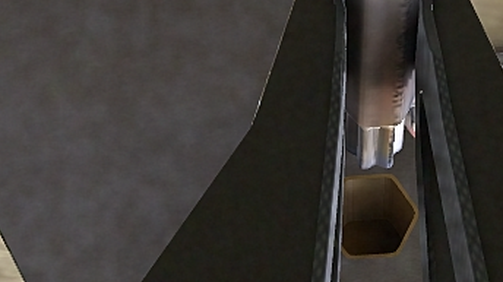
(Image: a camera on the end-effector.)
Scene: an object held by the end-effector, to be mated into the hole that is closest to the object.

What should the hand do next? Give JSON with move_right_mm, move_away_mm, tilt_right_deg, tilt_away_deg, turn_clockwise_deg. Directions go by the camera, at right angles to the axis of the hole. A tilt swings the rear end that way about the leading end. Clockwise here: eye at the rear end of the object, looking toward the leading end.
{"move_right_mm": -0.2, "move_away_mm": 0.1, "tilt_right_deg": -1, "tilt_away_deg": -9, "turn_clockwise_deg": 0}
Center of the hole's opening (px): (370,215)
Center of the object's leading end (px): (374,149)
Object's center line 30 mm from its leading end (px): (380,23)
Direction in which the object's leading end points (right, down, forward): [-0.01, 0.68, 0.73]
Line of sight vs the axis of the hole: 20°
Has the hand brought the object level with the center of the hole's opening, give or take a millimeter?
No
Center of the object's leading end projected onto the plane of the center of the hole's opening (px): (371,216)
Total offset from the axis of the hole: 0 mm
